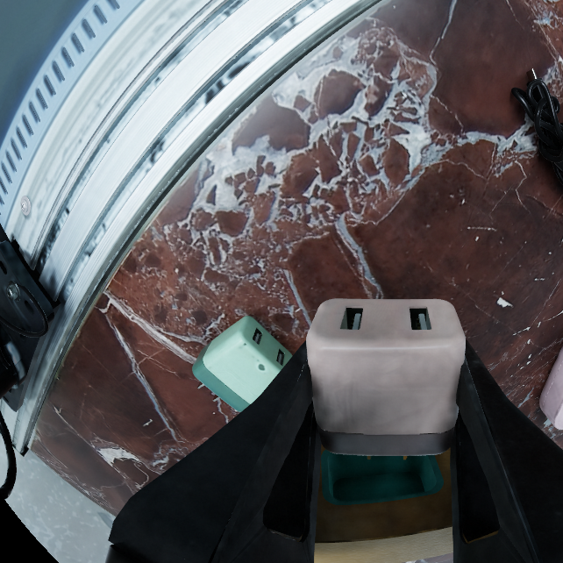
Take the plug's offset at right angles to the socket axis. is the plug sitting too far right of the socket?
yes
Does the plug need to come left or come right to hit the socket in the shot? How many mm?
Left, 2.4 mm
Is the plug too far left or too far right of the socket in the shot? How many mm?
Right, 2.4 mm
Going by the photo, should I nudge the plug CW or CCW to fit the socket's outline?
Nudge it 10.1° CCW.
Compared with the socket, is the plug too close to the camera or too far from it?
Too close
